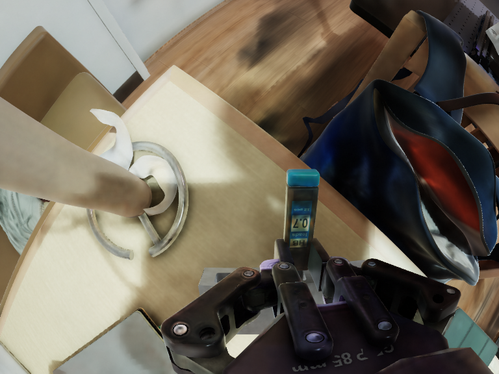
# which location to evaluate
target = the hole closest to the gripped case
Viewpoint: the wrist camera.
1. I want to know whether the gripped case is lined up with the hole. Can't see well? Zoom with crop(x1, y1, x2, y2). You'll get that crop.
crop(200, 160, 350, 310)
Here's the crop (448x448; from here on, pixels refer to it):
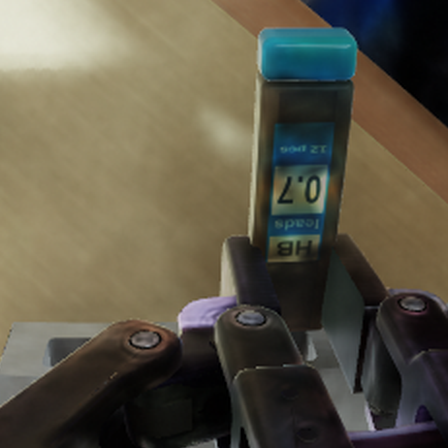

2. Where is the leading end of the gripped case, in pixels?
(282, 322)

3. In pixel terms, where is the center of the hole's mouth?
(268, 347)

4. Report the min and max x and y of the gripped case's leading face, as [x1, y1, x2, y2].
[242, 308, 324, 336]

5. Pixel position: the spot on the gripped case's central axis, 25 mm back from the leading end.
(291, 239)

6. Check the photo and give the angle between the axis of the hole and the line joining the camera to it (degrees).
55

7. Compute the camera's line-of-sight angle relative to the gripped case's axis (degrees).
49

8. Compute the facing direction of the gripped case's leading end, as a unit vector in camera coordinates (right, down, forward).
[0.02, 0.93, 0.38]

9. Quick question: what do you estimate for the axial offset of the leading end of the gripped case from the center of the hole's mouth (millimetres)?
8

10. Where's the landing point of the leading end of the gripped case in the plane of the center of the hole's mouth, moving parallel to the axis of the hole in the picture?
(281, 347)

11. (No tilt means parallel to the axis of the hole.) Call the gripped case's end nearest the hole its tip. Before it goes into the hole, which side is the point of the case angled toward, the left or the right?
It's angled toward the left.

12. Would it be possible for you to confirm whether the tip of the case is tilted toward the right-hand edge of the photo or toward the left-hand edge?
It is tilted toward the left-hand edge.

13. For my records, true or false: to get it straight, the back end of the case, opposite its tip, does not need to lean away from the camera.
False

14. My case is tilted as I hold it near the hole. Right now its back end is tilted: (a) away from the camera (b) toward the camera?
b
